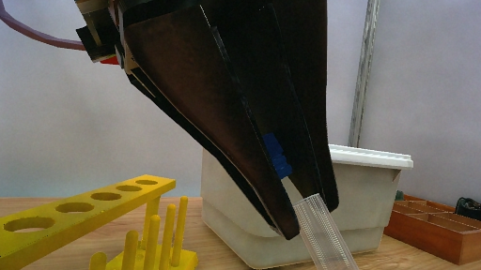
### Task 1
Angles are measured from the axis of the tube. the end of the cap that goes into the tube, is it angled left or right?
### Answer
right
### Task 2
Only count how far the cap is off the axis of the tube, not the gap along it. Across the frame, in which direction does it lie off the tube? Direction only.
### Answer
left
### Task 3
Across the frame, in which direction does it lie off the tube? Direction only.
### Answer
left
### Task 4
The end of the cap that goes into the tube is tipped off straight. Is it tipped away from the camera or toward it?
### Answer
away
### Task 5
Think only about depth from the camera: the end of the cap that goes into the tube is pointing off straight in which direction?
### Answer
Away from the camera
